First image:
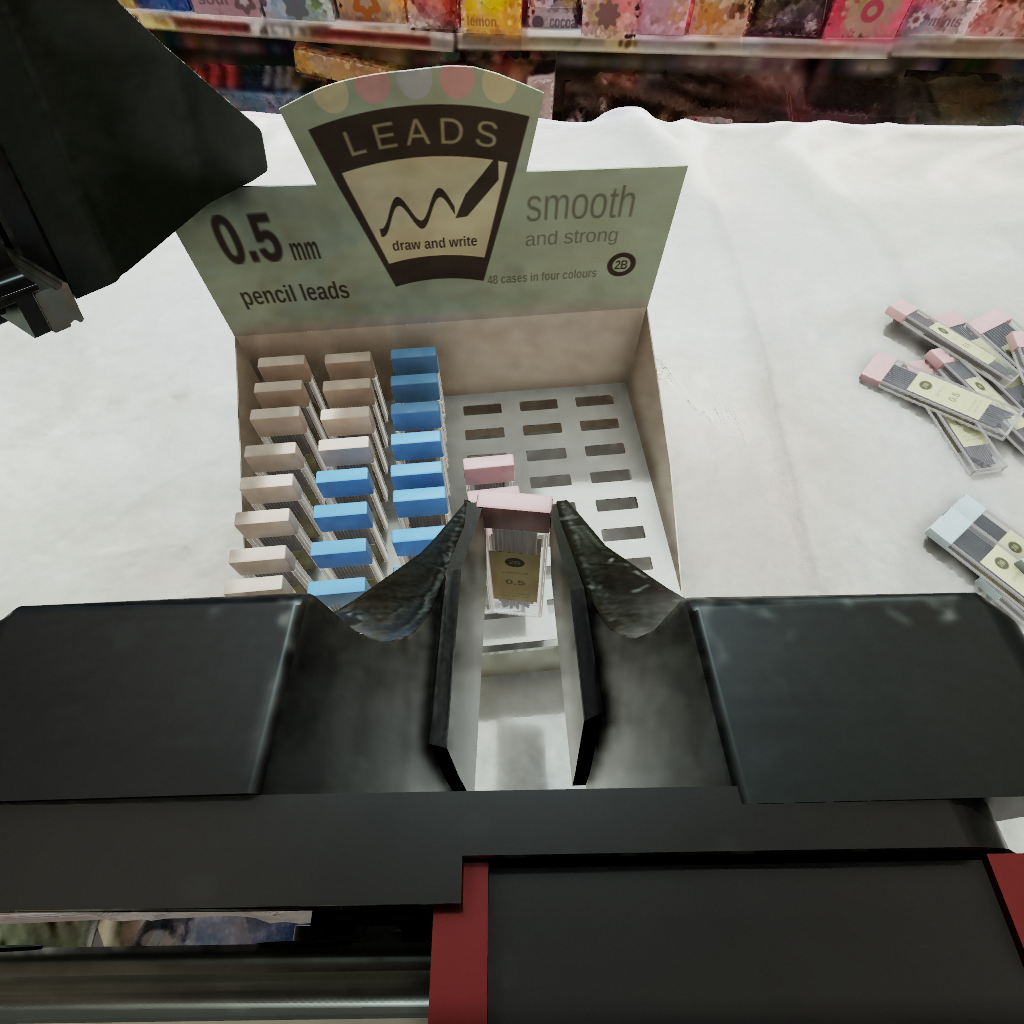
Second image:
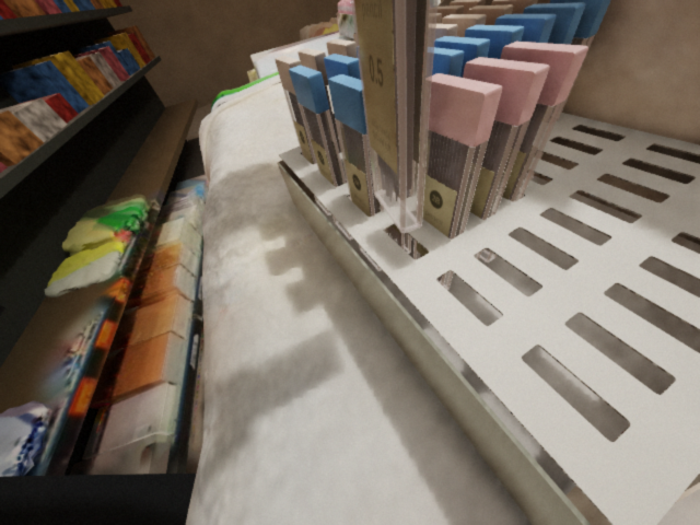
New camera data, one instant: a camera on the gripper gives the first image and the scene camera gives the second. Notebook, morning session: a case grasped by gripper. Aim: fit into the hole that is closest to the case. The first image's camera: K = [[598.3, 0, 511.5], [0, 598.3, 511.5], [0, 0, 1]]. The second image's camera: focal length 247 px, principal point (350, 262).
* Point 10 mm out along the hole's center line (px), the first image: (501, 601)
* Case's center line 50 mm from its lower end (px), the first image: (515, 544)
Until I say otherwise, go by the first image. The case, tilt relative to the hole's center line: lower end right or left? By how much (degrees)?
Right, 1°
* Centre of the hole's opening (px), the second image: (404, 240)
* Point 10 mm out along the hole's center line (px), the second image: (405, 216)
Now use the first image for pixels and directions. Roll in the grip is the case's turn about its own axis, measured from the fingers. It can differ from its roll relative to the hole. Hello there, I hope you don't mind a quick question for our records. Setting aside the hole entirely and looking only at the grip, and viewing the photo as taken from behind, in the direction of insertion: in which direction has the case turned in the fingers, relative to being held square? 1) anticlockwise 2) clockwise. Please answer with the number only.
2
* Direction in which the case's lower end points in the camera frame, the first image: [0.01, 0.49, 0.87]
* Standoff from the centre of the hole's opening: 19.0 mm
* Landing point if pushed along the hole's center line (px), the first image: (516, 626)
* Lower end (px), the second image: (395, 210)
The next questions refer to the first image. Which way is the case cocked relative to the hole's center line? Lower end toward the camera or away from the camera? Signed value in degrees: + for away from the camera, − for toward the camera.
0
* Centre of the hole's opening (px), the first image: (502, 611)
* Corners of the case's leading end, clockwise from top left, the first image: (491, 598), (543, 604), (541, 618), (489, 613)
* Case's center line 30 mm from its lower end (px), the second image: (390, 61)
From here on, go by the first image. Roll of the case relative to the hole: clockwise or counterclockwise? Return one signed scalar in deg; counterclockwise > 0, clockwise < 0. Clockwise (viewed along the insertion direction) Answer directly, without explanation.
-12
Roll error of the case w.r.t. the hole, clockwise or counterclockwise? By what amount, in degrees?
Clockwise, 12°
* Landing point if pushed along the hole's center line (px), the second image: (396, 258)
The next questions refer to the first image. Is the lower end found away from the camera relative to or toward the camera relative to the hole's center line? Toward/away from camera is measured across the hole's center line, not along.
Toward
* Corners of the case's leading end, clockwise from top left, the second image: (372, 195), (390, 188), (423, 227), (401, 235)
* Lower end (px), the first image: (516, 608)
